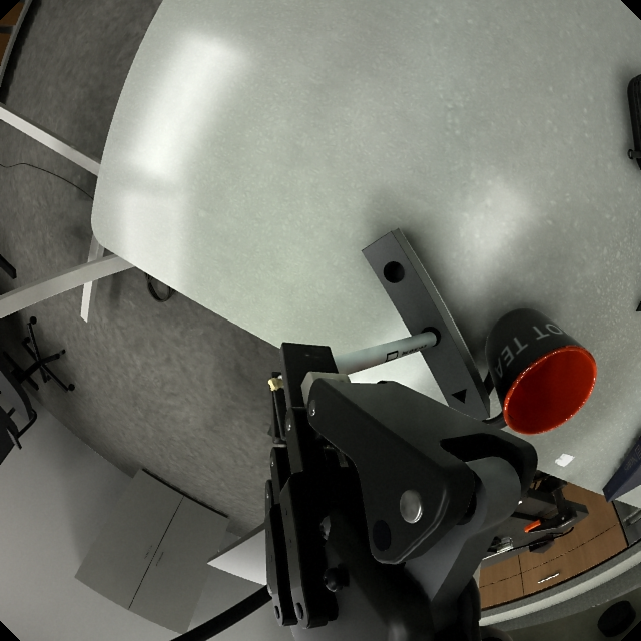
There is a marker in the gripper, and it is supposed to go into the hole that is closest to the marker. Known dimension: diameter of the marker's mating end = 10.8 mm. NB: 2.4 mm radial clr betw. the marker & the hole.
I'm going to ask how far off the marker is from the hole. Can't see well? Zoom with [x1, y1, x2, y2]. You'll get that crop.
[350, 300, 460, 410]
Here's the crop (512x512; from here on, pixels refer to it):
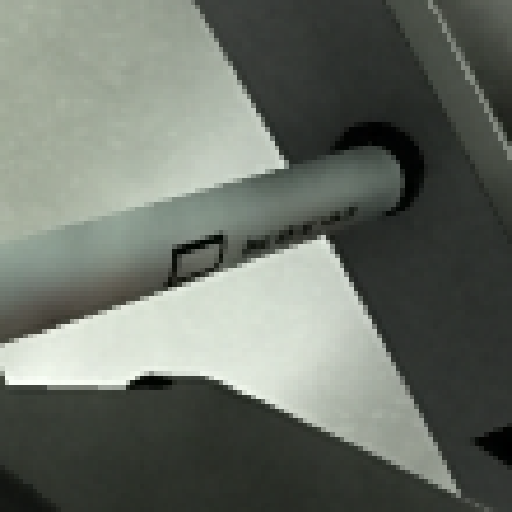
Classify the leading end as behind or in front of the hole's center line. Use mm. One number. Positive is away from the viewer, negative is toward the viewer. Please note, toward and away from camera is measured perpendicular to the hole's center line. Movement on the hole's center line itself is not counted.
-0.5
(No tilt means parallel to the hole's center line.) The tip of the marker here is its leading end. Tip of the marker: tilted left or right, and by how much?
Right by 23°
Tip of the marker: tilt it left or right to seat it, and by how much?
Left by 23°
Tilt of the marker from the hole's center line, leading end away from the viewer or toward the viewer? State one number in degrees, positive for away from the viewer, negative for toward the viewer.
2
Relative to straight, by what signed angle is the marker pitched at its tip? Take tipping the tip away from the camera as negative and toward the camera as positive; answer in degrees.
-2°
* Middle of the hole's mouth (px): (375, 170)
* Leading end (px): (375, 179)
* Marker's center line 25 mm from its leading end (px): (288, 207)
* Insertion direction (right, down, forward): [0.47, -0.31, 0.83]
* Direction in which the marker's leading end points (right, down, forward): [0.76, -0.11, 0.64]
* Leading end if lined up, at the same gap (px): (371, 180)
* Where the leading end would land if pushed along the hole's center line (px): (379, 168)
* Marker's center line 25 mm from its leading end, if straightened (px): (348, 246)
